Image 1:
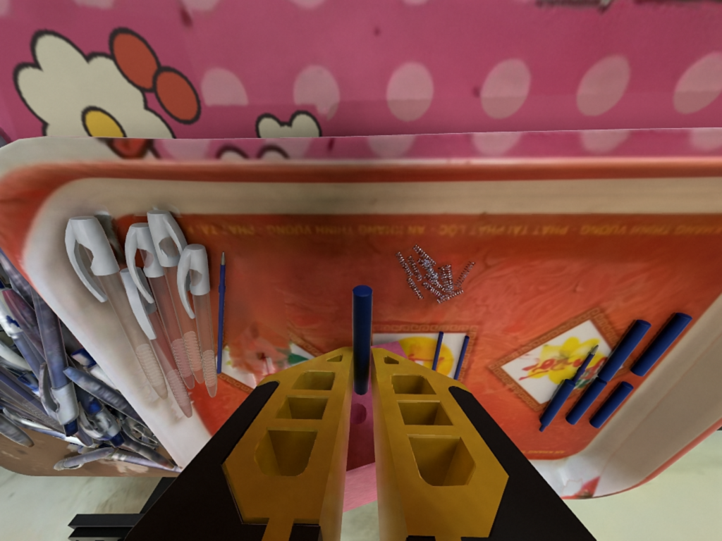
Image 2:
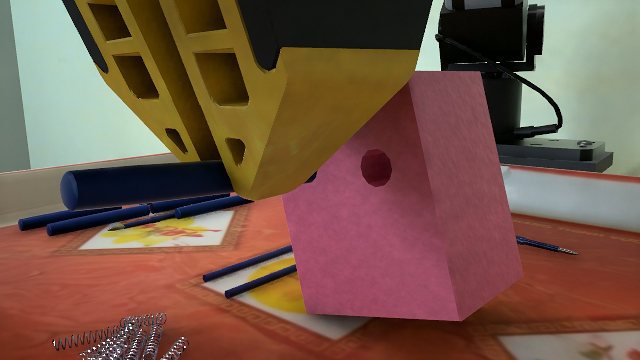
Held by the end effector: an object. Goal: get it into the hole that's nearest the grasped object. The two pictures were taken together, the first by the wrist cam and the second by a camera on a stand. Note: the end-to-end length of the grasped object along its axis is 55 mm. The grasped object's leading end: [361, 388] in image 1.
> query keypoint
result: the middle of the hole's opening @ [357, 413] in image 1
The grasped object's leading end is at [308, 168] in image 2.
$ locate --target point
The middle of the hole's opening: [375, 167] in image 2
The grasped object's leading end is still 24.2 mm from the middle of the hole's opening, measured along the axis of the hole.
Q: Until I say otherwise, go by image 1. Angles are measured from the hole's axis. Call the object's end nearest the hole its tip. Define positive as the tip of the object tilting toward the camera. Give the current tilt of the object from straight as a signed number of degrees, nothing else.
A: -3.8

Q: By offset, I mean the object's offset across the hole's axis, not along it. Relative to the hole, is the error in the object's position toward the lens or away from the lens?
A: Toward the lens

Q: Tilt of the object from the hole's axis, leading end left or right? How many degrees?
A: 0.0°
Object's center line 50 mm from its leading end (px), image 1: [362, 301]
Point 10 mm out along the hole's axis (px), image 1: [357, 401]
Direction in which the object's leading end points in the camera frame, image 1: [-0.01, 0.86, 0.51]
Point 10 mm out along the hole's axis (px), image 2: [352, 173]
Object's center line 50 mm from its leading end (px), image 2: [97, 188]
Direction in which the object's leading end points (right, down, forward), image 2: [0.68, -0.08, 0.73]
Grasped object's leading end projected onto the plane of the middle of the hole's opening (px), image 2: [370, 157]
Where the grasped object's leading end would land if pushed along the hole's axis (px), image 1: [360, 419]

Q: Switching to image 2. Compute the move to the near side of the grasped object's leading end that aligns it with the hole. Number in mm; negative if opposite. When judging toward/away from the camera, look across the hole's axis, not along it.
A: 1.1

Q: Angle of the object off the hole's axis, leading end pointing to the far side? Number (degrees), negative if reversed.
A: 0.9
